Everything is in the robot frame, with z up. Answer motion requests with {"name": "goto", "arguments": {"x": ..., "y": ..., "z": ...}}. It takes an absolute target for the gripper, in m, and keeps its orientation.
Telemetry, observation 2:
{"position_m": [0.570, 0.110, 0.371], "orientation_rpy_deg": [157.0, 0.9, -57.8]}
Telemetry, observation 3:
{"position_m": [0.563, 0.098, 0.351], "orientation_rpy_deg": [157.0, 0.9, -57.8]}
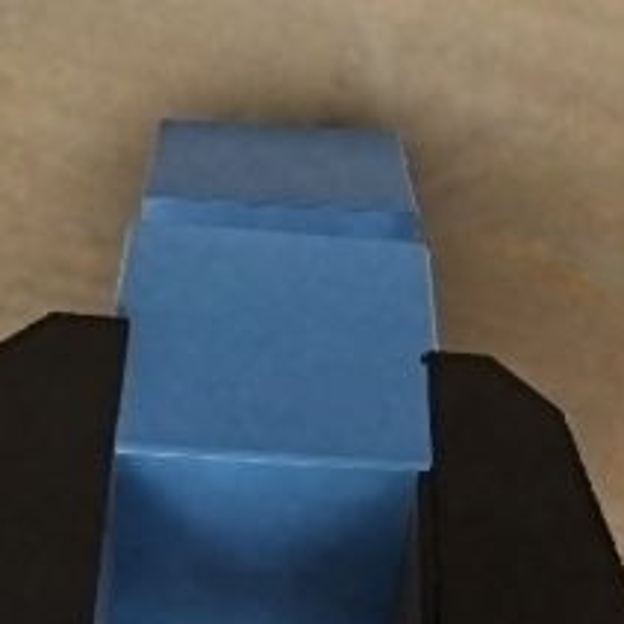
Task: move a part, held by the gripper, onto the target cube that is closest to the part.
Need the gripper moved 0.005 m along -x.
{"name": "goto", "arguments": {"x": 0.558, "y": 0.098, "z": 0.351}}
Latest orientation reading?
[157.0, 0.9, -57.8]
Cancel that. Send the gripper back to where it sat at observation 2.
{"name": "goto", "arguments": {"x": 0.570, "y": 0.110, "z": 0.371}}
